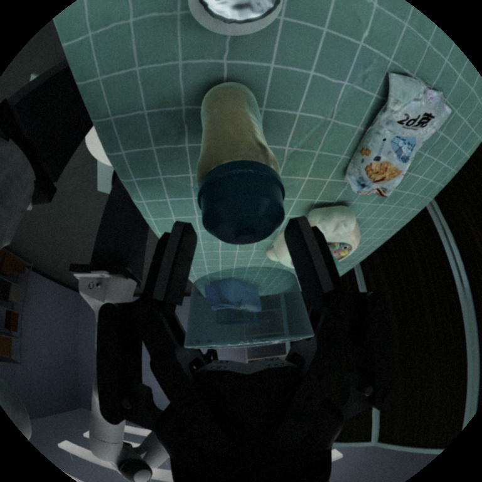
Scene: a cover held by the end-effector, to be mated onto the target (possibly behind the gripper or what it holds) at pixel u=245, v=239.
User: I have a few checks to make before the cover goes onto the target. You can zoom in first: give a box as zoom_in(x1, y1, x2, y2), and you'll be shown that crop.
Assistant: zoom_in(130, 180, 330, 380)
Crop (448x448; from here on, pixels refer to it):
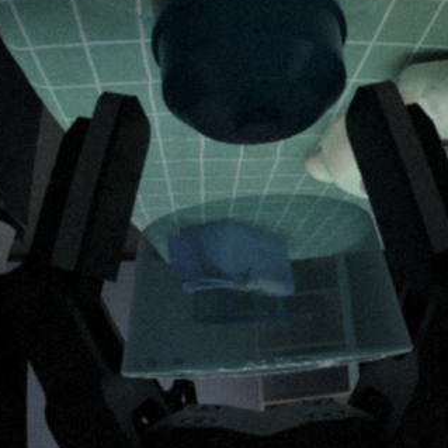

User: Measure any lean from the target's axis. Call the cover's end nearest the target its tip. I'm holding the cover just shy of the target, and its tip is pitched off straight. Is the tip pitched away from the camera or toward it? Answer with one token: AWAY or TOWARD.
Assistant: AWAY

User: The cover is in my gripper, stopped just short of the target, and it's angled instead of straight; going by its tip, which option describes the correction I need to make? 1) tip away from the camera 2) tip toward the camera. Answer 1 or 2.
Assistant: 2

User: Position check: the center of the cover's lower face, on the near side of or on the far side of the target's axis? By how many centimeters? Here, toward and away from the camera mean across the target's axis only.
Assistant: 0.25 cm to the far side

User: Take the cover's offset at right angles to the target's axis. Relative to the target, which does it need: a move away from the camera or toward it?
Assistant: toward

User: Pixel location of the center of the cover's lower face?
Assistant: (256, 241)

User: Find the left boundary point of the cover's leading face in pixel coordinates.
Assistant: (142, 250)

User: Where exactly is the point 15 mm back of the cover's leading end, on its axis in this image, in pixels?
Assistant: (262, 314)

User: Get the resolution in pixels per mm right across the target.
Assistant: 4.6

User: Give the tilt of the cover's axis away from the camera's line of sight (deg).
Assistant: 72

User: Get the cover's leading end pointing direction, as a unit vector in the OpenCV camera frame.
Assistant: [-0.07, -0.85, 0.52]

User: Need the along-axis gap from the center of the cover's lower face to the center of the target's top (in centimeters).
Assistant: 2.34

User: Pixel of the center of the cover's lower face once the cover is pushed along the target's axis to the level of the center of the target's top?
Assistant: (248, 139)

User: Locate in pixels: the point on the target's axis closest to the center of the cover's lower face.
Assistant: (268, 238)

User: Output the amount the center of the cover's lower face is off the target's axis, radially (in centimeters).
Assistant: 0.35
